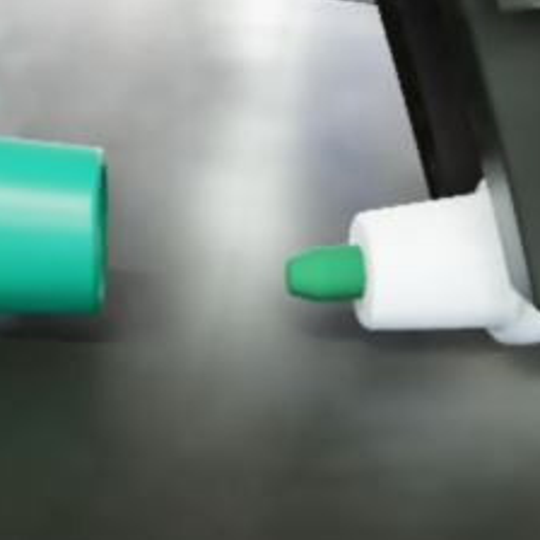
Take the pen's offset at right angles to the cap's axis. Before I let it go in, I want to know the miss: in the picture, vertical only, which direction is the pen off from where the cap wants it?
Down
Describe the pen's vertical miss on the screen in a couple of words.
Too far down
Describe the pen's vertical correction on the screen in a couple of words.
Move it up
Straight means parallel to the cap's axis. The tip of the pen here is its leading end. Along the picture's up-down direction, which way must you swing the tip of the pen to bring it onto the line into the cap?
Upward
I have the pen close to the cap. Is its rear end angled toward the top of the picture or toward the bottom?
Top
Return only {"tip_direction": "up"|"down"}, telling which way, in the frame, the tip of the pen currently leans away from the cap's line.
{"tip_direction": "down"}
